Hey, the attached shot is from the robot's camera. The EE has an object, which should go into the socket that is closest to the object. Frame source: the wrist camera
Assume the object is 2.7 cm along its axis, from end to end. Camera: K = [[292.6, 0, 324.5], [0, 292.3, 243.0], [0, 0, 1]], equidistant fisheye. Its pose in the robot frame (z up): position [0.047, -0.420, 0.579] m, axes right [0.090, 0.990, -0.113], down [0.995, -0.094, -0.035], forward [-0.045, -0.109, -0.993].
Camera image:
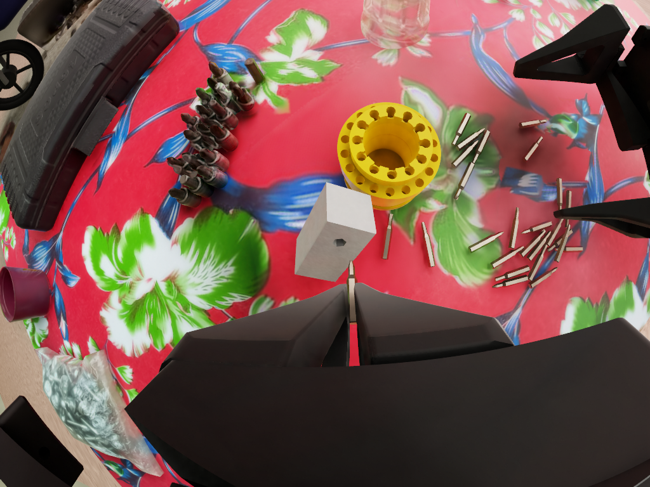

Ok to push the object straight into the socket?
Not yet. Swing the object's tail end 7° towards the camera, pivoting on its leading end. Shift the object 4 mm left and 7 mm towards the camera. Then push it straight in.

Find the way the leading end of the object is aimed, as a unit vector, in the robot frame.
[-0.89, 0.03, -0.46]

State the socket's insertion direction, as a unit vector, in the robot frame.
[-0.82, 0.00, -0.57]

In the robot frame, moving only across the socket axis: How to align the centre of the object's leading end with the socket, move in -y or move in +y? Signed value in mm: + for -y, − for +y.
4

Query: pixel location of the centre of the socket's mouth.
[339, 242]

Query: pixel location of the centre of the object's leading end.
[351, 260]

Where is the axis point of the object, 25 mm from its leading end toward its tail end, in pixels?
[353, 318]

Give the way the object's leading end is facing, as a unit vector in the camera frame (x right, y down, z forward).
[0.00, -0.87, 0.49]

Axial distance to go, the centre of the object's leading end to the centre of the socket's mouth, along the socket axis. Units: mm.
5 mm

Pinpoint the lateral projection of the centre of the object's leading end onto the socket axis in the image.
[339, 252]

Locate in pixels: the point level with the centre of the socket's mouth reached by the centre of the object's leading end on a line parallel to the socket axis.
[350, 251]

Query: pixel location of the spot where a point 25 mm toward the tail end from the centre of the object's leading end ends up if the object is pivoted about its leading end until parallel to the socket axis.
[354, 315]
